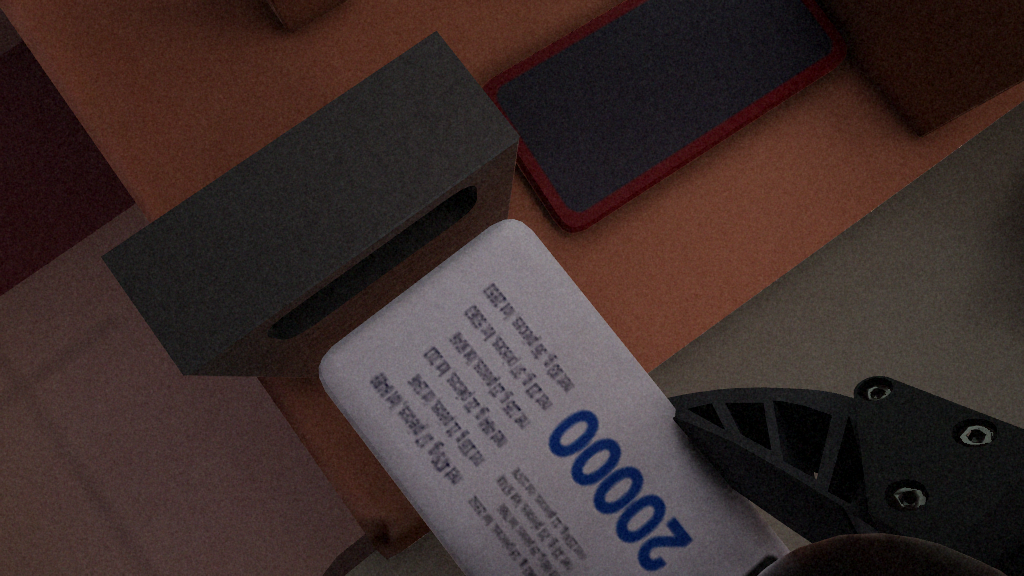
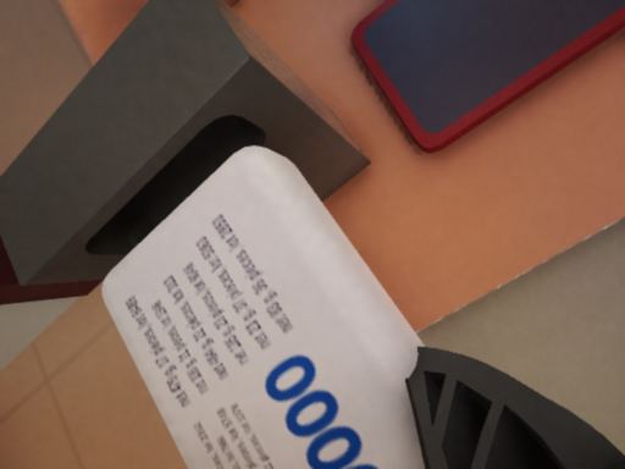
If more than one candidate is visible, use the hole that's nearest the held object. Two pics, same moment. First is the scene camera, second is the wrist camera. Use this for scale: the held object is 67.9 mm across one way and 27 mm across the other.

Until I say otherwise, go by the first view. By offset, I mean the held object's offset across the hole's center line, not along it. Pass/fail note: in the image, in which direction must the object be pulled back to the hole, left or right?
Left

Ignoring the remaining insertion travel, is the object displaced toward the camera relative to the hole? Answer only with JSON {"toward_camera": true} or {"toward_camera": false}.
{"toward_camera": true}

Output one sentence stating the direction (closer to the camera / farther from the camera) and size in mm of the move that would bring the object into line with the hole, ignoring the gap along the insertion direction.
Move it 6.7 mm farther from the camera.

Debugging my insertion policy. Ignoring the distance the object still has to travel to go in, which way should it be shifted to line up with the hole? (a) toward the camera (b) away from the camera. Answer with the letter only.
b
